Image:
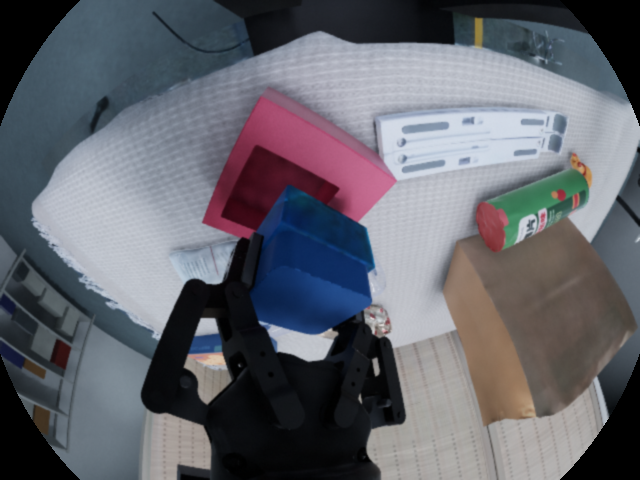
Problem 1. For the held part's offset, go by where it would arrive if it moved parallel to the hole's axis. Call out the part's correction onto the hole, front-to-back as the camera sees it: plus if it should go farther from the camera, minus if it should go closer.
-16 mm
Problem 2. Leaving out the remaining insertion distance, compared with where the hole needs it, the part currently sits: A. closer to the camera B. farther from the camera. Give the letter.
B
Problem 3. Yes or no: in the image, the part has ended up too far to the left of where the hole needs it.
No
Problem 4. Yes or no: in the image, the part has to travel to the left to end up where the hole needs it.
Yes
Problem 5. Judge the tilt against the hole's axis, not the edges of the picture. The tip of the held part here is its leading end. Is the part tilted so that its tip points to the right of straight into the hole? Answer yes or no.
yes
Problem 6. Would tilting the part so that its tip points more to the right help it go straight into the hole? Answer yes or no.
no
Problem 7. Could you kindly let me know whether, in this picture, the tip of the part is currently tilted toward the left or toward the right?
The tip is tilted toward the right.
